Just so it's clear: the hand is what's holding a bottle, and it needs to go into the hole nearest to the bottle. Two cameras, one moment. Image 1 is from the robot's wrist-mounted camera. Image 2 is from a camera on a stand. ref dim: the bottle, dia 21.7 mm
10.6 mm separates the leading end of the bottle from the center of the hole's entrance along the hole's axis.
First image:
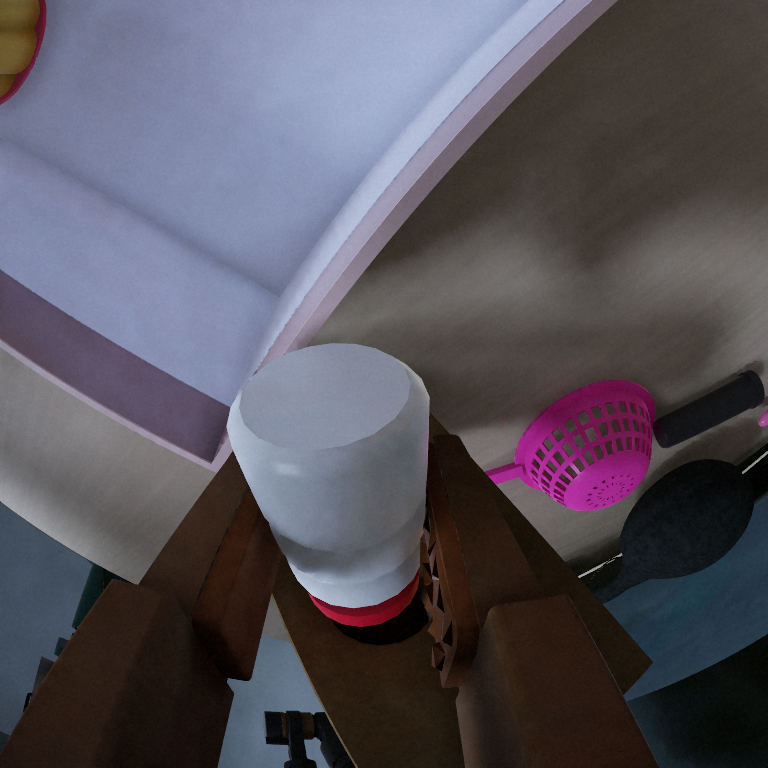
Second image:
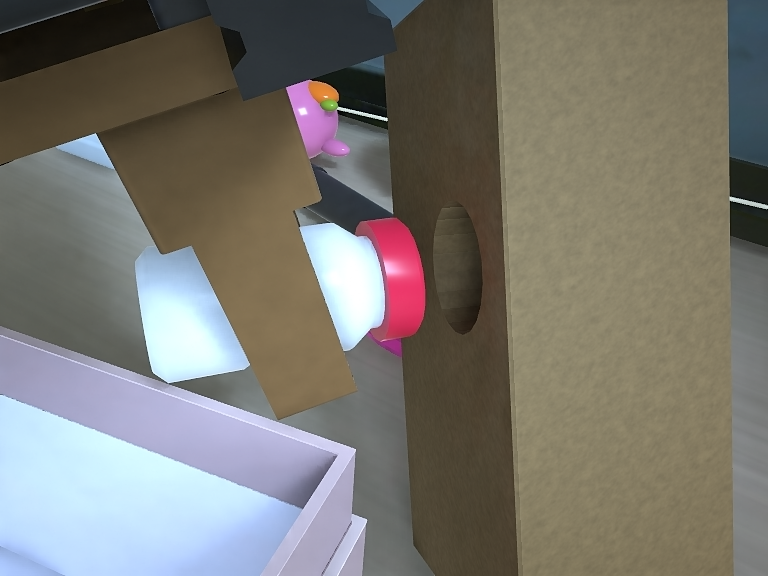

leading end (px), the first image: [363, 576]
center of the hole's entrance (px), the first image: [380, 590]
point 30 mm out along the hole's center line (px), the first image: [377, 519]
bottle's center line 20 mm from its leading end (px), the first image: [349, 519]
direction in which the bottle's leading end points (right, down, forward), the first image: [0.05, 0.80, 0.59]
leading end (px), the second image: [405, 276]
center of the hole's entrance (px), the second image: [455, 267]
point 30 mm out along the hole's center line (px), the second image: [292, 281]
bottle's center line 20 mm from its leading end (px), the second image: [293, 293]
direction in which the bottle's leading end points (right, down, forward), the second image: [0.95, -0.15, 0.28]
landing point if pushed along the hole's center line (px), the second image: [462, 271]
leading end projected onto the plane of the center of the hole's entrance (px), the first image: [365, 595]

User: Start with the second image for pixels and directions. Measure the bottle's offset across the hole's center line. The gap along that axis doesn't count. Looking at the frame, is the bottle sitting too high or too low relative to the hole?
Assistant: Too low

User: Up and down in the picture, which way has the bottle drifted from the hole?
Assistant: Down

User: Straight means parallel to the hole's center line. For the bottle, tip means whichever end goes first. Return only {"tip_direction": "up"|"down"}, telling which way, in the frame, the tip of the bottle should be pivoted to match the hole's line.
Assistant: {"tip_direction": "down"}

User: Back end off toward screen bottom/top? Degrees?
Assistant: Toward screen bottom, 3.6°

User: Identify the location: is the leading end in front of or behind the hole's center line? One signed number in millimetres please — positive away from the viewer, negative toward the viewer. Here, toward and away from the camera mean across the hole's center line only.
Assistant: -3.2

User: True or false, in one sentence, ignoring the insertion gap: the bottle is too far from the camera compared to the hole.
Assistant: False, it is not too far from the camera.

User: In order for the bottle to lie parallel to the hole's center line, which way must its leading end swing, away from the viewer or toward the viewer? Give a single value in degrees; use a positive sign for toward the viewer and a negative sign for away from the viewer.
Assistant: +1.1

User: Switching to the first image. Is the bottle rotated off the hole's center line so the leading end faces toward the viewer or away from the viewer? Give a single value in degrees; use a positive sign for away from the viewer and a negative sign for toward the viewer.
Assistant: -2.7

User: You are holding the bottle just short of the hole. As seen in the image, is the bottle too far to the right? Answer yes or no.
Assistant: No
